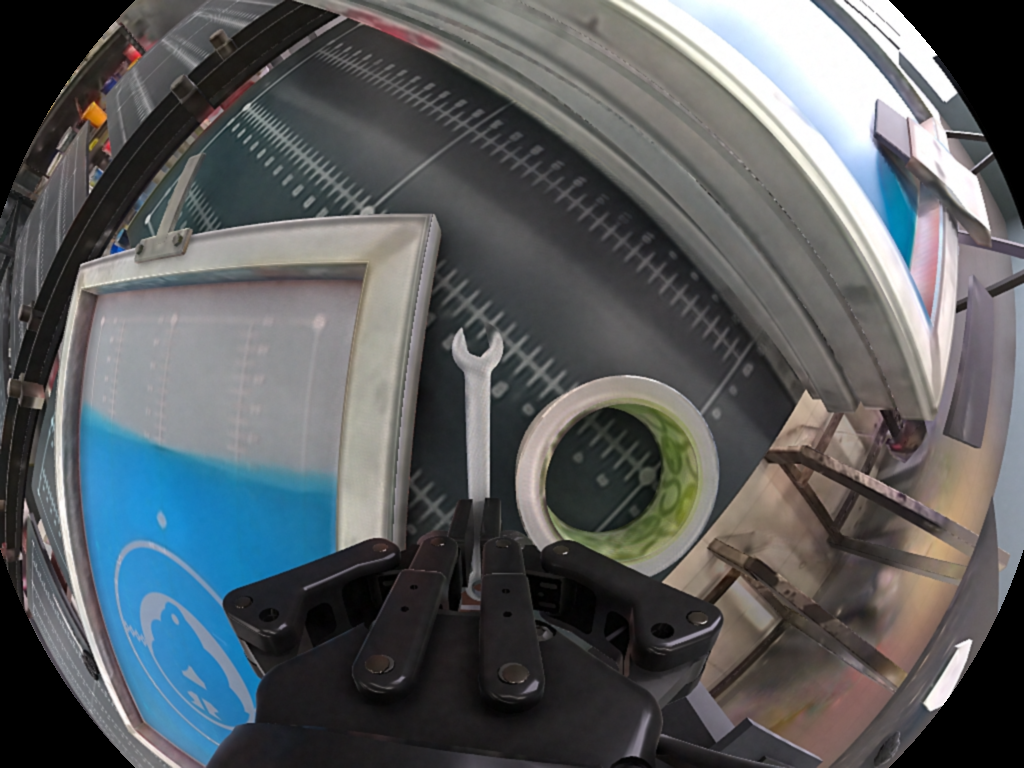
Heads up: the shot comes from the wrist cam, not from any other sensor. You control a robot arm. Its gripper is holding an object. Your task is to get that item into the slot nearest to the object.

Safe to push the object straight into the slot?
Not yet. Tilt the object's back end 10° further from the camera, pivoting on its leading end. Turn it 3° clockwise, as seen from its back end. Move the object 4.2 mm to the left and 10.6 mm further from the camera. Then guide it straight in.
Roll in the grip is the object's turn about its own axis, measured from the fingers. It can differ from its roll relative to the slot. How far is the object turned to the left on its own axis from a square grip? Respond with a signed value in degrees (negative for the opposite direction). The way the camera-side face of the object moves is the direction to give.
-2
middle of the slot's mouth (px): [474, 607]
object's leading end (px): [482, 598]
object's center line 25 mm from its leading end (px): [480, 557]
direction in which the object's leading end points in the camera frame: [0.00, 1.00, 0.07]
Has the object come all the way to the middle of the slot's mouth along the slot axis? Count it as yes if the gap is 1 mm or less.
no
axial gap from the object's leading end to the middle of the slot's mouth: 10.8 mm
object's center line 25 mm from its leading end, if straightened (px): [480, 553]
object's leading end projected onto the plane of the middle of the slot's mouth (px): [482, 616]
